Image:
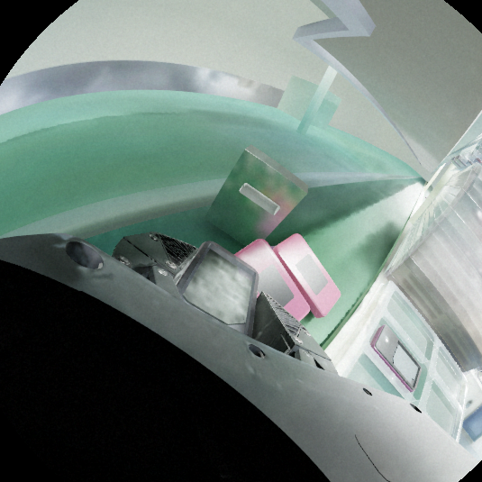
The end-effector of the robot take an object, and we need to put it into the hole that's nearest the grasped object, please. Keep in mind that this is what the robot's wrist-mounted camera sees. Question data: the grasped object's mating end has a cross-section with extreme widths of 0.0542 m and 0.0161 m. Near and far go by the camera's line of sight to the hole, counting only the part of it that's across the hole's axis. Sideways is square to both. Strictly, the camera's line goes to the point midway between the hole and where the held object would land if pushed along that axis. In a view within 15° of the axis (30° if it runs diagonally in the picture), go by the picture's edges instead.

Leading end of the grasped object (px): (230, 260)
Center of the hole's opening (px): (259, 199)
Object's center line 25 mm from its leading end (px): (223, 277)
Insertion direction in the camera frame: [0.24, -0.63, 0.74]
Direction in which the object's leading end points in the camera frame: [0.06, -0.44, 0.90]
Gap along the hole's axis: 114.1 mm
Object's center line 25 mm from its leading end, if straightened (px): (219, 282)
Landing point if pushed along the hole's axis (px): (261, 198)

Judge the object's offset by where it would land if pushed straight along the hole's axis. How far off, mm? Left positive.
-2.1 mm

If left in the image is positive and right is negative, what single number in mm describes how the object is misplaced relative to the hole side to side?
-2.1 mm

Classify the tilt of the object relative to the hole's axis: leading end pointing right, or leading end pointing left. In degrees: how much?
3.0 degrees left

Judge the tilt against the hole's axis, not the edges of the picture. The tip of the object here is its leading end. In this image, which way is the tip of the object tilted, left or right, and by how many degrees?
Left, 3.0 degrees

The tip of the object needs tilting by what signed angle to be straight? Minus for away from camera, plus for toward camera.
+16.9°

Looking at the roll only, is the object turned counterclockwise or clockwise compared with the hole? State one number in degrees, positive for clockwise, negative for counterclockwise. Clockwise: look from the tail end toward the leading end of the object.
+1.3
